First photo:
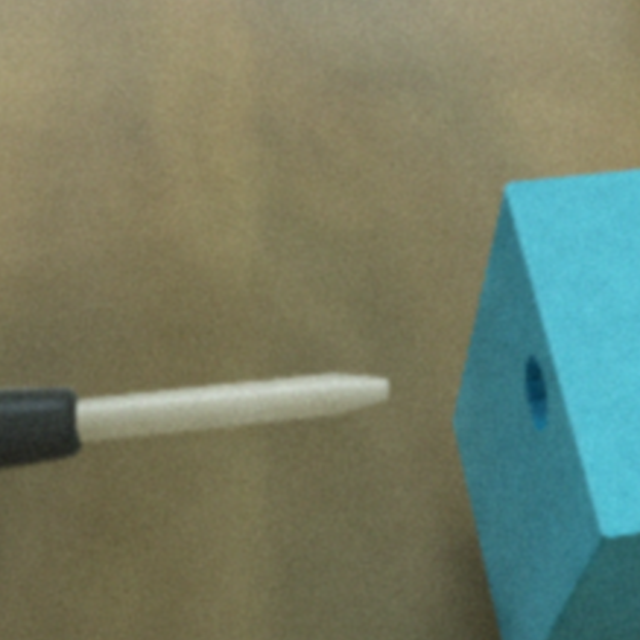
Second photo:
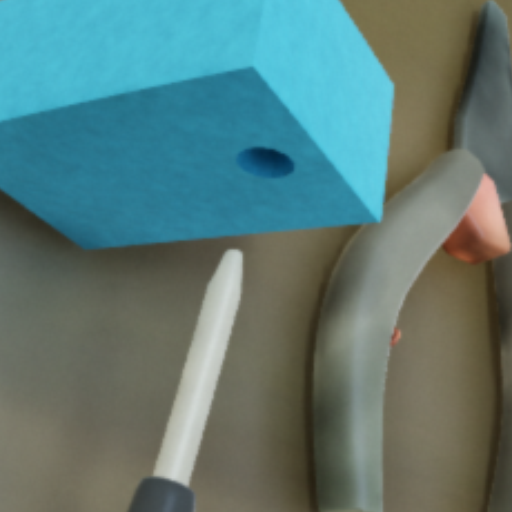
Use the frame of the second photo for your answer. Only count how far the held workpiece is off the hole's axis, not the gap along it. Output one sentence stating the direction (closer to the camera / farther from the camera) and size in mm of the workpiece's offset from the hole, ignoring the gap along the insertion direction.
The workpiece is 2.7 mm closer to the camera.
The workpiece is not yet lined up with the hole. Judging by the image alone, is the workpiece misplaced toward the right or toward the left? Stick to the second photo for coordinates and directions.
Toward the left
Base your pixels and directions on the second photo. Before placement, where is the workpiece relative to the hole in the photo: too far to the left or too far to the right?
It's too far to the left.
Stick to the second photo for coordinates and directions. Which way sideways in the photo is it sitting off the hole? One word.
left
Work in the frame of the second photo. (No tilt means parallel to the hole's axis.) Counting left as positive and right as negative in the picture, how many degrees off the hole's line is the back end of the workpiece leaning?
5°
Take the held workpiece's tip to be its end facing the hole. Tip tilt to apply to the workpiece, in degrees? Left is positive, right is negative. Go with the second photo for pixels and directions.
+5°
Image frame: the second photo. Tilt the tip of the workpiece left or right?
Left
